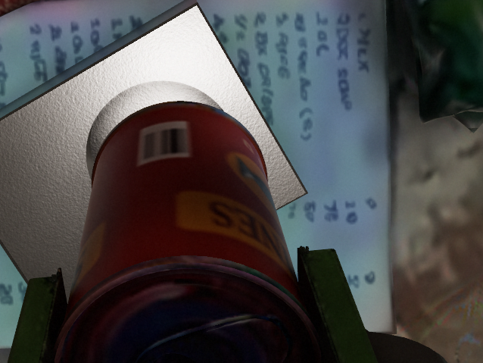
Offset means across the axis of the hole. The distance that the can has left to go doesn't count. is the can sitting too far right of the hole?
yes
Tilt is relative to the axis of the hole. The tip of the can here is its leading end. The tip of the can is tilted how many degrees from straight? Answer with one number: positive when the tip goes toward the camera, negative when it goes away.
+8°
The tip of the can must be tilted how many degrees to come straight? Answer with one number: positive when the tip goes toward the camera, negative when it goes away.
-8°
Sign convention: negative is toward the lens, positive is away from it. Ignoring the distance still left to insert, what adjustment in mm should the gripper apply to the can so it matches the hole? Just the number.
3.3
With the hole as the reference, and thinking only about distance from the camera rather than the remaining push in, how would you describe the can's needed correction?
Further from the camera
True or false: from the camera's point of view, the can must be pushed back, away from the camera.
True
